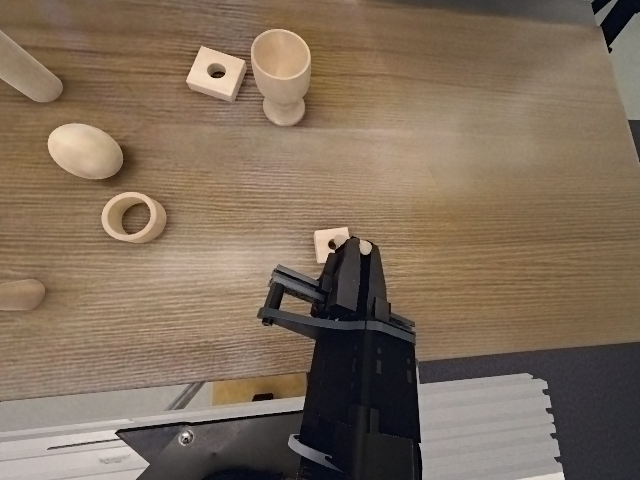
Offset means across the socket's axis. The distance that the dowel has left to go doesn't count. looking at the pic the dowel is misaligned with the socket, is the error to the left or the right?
to the right

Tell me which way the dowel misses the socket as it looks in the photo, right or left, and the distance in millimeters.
Right, 3.5 millimeters

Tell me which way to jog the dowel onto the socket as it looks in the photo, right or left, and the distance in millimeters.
Left, 3.5 millimeters

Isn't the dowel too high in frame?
Yes

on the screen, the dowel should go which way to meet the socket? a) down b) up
a

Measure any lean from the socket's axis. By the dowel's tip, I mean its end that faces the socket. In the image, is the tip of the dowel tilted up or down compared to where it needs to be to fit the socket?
up

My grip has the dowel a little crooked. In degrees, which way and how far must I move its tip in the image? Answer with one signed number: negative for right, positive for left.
-10°

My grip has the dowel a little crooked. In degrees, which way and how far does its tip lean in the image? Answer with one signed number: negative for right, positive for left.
10°

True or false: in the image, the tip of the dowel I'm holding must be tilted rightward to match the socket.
True
